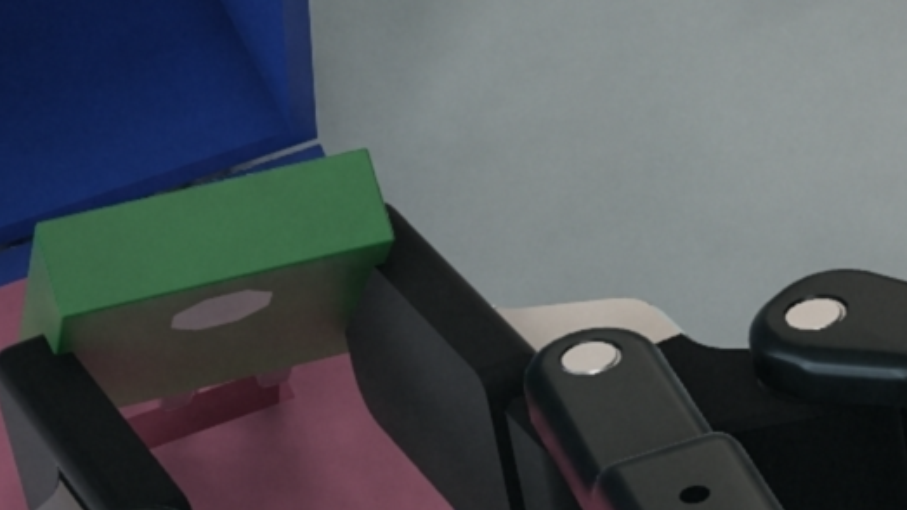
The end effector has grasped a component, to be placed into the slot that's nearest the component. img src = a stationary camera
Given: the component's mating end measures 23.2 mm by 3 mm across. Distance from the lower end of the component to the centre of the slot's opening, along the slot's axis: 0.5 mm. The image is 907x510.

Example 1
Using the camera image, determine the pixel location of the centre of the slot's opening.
x=171, y=422
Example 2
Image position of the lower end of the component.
x=168, y=404
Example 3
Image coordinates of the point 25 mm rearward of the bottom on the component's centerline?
x=189, y=329
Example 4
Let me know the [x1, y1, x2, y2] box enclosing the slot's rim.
[48, 369, 290, 477]
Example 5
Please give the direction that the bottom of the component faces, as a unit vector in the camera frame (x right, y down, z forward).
[-0.20, 0.31, 0.93]
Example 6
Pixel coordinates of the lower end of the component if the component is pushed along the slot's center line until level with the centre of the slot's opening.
x=169, y=407
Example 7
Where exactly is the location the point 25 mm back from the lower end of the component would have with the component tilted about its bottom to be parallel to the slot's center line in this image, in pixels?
x=166, y=280
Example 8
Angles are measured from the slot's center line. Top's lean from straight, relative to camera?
12° toward the camera.
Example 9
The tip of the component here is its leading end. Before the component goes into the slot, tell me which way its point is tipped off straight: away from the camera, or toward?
Away
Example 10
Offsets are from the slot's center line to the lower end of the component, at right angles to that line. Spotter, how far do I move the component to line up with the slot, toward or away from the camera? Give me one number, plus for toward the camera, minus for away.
+1.7 mm
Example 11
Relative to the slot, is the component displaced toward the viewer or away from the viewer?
Away from the viewer
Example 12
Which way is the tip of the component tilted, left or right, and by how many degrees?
Left, 5 degrees
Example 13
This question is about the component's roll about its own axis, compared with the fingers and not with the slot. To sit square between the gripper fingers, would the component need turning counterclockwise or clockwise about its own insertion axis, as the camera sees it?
Counterclockwise
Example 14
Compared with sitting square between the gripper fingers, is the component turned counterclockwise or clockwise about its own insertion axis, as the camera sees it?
Clockwise
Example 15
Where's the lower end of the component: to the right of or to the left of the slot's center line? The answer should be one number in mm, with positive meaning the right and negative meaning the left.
-0.2
